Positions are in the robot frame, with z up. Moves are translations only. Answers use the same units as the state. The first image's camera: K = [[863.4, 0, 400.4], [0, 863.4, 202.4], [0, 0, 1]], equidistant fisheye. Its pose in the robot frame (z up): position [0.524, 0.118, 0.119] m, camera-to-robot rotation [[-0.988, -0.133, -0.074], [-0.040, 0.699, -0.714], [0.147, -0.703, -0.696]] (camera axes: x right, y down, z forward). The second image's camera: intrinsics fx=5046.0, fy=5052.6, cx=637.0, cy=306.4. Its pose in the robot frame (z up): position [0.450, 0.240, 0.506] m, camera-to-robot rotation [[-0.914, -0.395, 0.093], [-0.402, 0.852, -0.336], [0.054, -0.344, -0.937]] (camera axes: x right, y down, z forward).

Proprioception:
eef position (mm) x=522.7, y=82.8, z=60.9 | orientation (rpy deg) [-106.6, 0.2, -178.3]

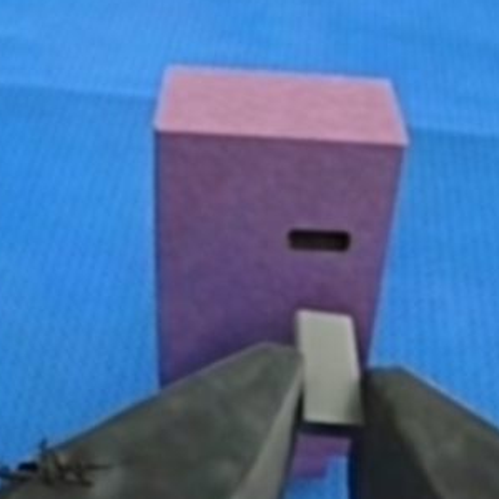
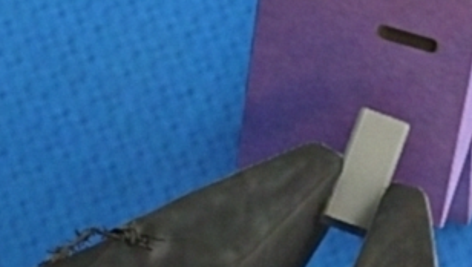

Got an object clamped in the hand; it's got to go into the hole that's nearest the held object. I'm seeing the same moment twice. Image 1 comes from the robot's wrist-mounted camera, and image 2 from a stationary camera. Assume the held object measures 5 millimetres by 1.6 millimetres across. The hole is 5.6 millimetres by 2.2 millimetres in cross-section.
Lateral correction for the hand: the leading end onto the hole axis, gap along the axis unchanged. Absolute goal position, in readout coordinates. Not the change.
x=522.8, y=82.1, z=63.9
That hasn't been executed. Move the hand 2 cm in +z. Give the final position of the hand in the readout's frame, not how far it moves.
x=522.7, y=82.8, z=80.9
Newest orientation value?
[-106.6, 0.2, -178.3]
